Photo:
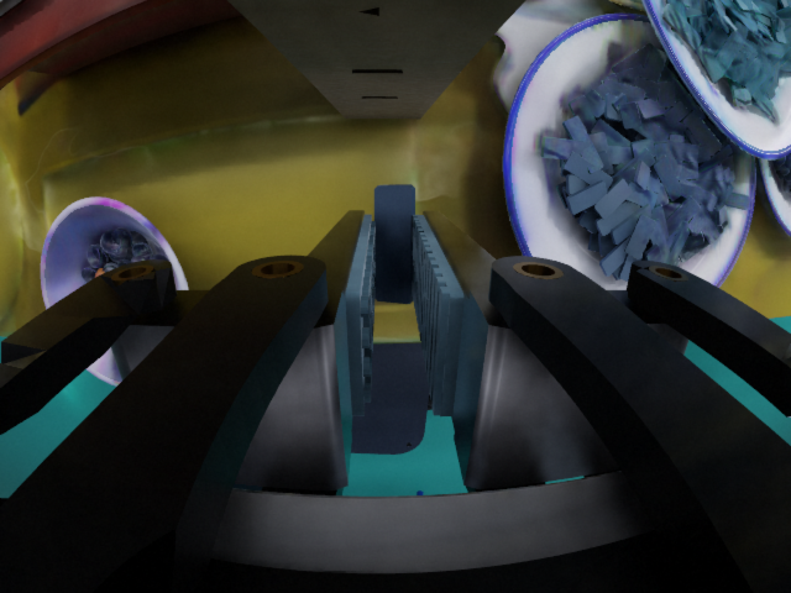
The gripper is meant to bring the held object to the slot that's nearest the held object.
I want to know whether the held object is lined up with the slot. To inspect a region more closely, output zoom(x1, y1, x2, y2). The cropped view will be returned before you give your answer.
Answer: zoom(200, 50, 540, 390)
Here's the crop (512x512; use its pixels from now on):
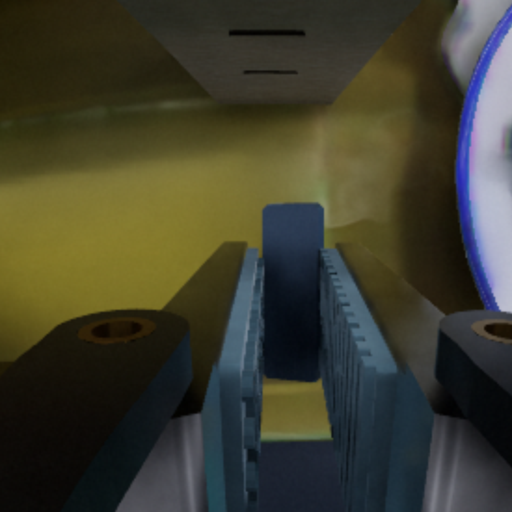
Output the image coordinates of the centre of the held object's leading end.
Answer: (291, 202)
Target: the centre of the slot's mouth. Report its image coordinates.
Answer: (266, 32)
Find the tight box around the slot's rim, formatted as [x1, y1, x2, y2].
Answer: [228, 30, 305, 36]
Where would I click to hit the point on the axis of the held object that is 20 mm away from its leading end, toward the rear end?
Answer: (291, 307)
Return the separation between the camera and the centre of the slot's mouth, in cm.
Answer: 11.5 cm
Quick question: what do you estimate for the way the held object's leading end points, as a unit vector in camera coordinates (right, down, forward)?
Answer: [0.00, -0.98, -0.22]
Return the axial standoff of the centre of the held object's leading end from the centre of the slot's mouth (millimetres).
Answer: 32.7
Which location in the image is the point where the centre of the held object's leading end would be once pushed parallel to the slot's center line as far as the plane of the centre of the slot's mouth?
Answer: (294, 33)
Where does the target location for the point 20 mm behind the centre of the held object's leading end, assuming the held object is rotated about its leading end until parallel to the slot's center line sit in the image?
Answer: (290, 305)
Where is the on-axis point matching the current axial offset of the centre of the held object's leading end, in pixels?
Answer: (264, 202)
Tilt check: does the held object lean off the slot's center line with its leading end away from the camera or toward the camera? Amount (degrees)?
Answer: 7° away
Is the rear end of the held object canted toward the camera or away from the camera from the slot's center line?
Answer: Toward
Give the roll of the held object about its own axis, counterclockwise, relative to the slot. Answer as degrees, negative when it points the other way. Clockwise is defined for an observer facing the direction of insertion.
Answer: 23
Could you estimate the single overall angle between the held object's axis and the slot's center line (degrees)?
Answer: 7
